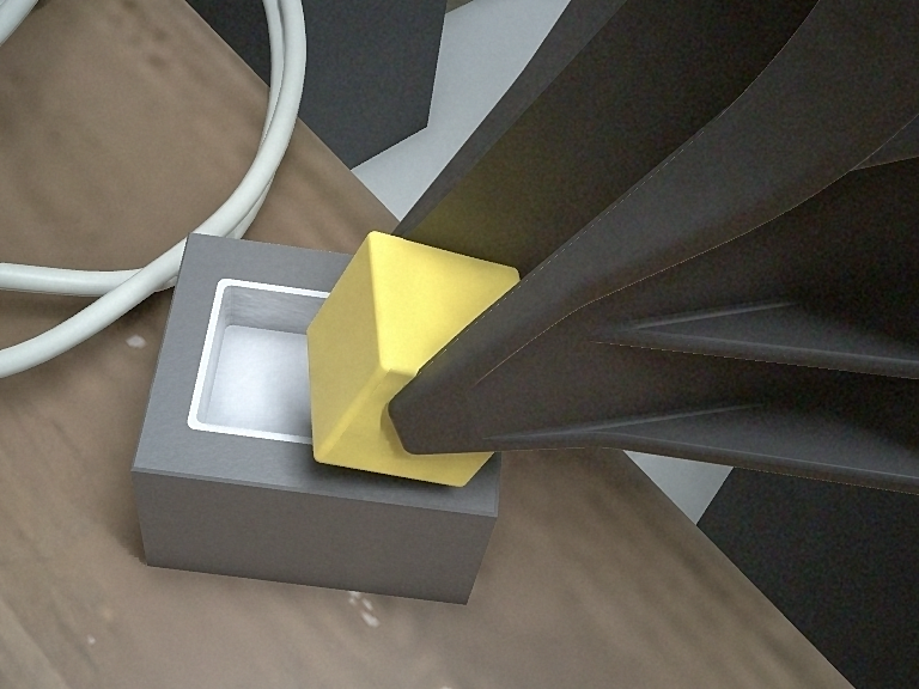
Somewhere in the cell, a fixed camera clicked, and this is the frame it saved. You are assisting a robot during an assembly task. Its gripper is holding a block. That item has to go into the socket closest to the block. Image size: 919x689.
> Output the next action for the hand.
Tilt the block's rear end 20 degrees to the left and 8 degrees toward the viewer, pivoting on its leading end. Turn it 9 degrees clockwise, as seen from its rear end. Shift the block 15 mm to the left and 12 mm away from the viewer. Then push it straight in.
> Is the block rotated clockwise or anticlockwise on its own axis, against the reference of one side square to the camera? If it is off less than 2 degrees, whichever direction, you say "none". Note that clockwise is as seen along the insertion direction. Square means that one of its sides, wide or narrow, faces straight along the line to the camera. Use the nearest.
Anticlockwise
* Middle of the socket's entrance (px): x=293, y=362
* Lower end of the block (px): x=383, y=409
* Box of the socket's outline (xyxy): [194, 284, 383, 444]
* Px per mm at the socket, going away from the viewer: 5.2
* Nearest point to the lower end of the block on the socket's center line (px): x=294, y=336
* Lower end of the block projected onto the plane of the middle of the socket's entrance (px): x=379, y=432
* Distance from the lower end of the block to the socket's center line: 19 mm
